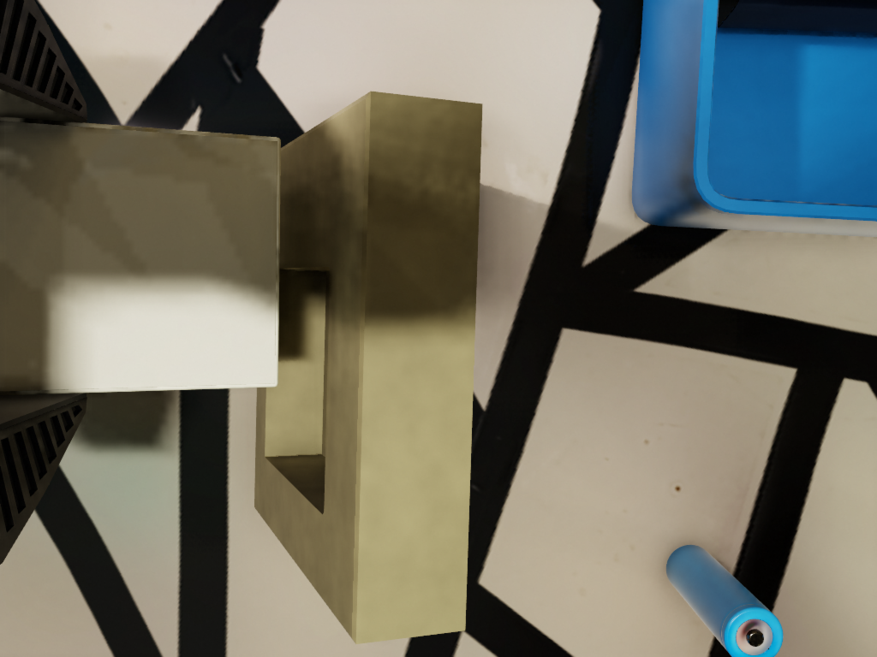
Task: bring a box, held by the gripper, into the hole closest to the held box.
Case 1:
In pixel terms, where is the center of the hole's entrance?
(292, 375)
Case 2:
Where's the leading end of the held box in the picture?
(251, 262)
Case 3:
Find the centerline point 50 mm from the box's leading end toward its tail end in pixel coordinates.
(49, 257)
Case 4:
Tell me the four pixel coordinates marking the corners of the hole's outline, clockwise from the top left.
(268, 268), (330, 266), (323, 515), (264, 457)
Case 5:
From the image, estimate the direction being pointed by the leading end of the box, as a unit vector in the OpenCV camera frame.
[0.93, -0.01, 0.38]
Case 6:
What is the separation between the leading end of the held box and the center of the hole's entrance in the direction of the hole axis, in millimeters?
13.1 mm
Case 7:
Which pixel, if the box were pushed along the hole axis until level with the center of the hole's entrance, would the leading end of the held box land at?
(299, 263)
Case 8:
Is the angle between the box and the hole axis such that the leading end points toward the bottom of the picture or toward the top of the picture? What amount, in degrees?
Up, 1°
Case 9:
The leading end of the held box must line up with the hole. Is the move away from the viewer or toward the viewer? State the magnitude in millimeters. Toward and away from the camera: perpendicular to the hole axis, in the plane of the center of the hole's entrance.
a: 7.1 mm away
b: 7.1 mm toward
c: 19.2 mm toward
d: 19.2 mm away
a
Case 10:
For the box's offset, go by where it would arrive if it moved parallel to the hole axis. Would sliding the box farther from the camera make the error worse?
No
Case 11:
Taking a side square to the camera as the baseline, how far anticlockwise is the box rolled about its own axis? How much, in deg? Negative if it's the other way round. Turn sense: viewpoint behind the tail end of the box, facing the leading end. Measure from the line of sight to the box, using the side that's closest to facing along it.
0
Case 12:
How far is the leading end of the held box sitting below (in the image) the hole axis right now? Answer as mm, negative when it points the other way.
-31.3
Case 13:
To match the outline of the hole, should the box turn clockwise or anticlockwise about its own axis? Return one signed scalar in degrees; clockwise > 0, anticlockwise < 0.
-1
